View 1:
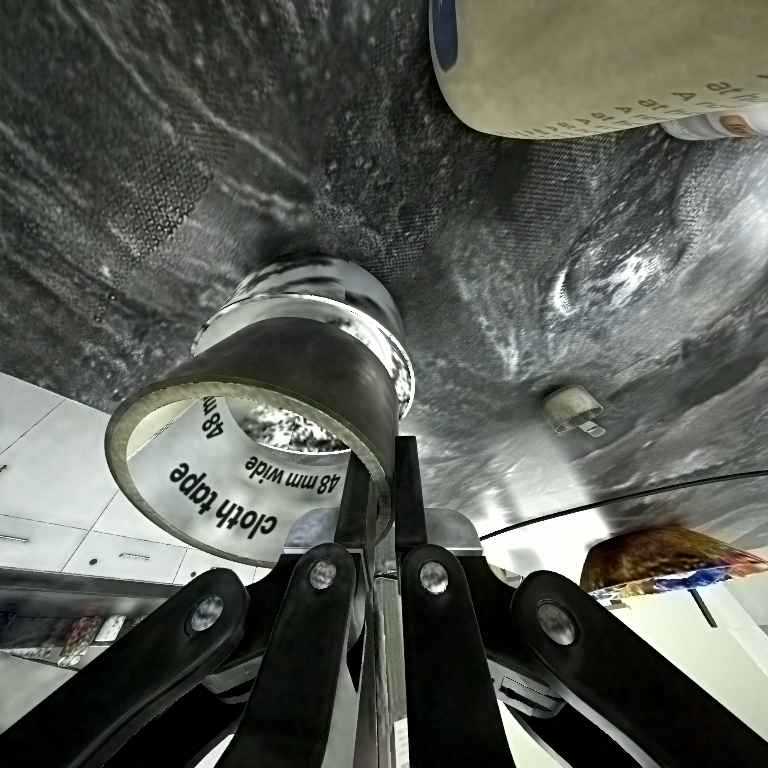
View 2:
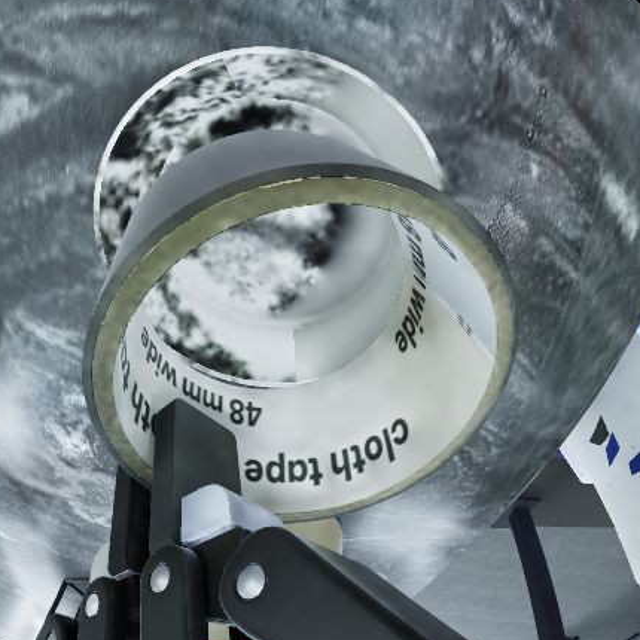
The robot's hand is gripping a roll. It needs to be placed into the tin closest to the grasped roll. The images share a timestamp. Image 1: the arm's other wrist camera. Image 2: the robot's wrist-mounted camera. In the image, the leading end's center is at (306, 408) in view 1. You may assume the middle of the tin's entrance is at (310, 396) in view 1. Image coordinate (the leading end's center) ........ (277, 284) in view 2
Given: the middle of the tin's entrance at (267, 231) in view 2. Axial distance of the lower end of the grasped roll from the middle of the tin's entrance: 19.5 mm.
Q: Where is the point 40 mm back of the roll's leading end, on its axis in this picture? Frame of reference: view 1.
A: (270, 476)
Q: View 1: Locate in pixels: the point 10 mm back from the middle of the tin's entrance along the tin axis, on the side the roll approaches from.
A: (307, 409)
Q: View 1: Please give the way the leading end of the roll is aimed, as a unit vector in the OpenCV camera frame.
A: [0.05, -0.49, 0.87]
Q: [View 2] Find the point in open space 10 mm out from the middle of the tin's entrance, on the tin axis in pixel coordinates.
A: (265, 239)
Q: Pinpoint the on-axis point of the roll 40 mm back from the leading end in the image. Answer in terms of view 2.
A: (310, 373)
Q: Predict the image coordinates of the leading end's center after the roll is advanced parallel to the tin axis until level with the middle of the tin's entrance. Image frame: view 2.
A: (280, 264)
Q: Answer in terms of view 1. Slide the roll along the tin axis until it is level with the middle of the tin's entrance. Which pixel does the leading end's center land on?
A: (312, 381)
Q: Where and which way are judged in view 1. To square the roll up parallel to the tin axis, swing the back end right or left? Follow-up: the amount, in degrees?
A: right, 10 degrees
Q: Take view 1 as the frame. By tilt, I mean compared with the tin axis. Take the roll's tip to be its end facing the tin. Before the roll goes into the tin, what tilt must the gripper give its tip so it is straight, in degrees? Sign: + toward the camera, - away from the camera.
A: +10°
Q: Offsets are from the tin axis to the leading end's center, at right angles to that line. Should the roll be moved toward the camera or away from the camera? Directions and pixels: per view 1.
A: away from the camera
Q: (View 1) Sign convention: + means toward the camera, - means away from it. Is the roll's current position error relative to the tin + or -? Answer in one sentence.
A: The error is +.
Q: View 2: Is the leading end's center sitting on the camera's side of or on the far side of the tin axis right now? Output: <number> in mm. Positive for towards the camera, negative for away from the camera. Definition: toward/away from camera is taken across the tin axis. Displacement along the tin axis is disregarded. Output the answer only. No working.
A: -9.7
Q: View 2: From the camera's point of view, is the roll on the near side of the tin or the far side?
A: The far side.
